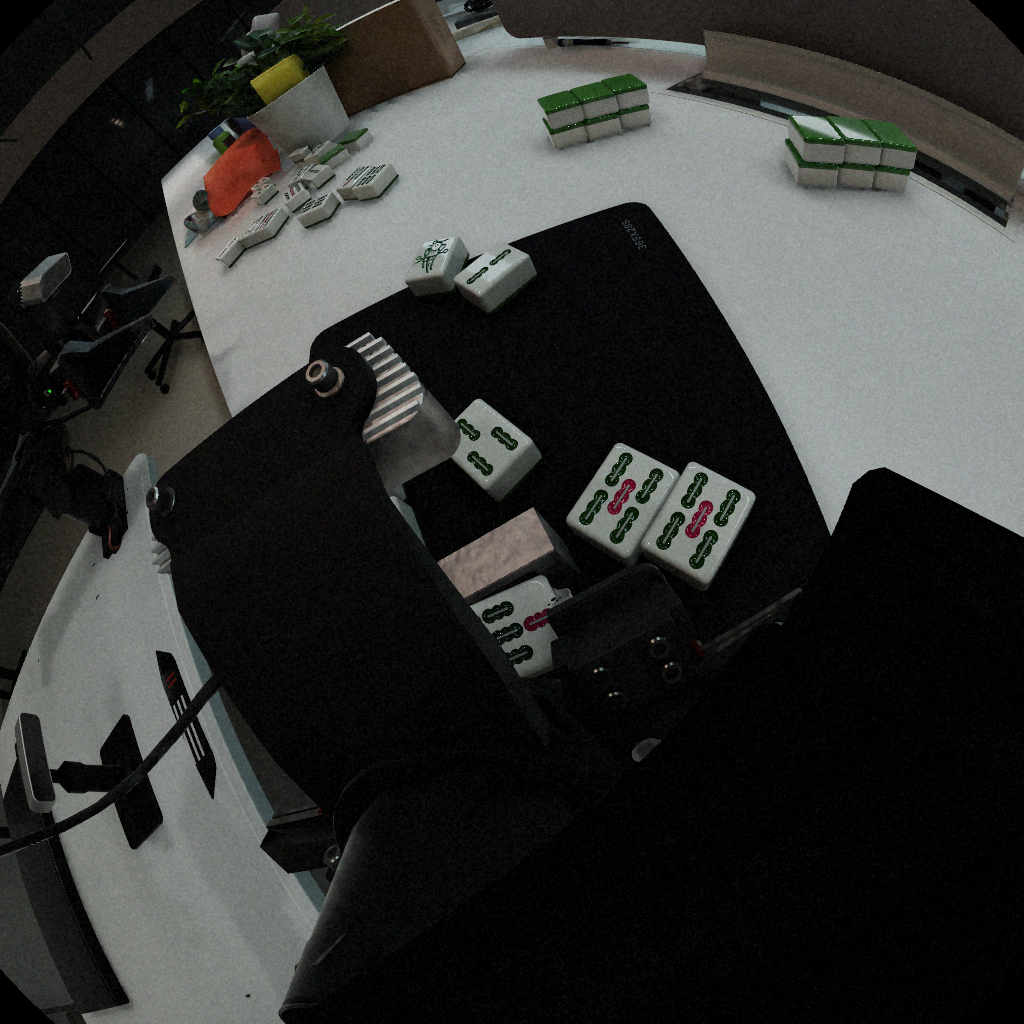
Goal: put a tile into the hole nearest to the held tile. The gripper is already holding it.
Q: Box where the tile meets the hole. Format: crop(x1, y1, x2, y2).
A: crop(360, 480, 590, 710)
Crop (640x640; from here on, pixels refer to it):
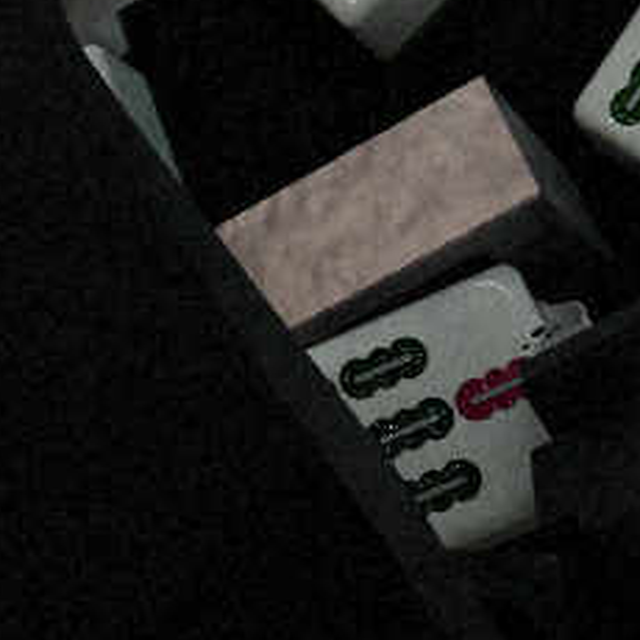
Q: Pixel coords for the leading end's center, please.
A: [375, 339]
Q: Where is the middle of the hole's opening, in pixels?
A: [371, 340]
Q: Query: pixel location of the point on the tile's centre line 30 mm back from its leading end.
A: [458, 531]
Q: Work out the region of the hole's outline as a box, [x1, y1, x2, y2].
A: [207, 250, 528, 414]
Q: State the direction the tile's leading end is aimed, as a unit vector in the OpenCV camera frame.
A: [-0.38, -0.81, 0.44]
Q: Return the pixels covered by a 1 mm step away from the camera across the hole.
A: 2.1
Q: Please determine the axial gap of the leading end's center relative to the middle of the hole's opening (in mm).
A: 1.9 mm
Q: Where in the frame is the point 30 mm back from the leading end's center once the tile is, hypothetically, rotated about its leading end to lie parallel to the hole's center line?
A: [458, 530]
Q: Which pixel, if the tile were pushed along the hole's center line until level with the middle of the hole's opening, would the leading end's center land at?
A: [371, 327]
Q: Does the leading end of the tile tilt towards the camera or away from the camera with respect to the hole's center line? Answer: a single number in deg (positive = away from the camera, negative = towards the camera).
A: -1.0
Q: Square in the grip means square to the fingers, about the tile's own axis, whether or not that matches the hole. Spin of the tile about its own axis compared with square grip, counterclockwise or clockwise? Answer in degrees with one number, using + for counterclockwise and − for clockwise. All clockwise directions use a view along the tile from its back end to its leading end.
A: -12.5
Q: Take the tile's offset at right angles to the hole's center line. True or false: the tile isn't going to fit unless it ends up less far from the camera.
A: False
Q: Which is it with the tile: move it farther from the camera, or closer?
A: Move it farther from the camera, 5.5 mm.
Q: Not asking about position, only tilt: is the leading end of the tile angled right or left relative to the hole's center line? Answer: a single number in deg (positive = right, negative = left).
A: 0.1
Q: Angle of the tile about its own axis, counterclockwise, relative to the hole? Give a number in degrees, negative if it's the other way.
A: -13.1
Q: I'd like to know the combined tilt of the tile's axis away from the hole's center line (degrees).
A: 1.0°
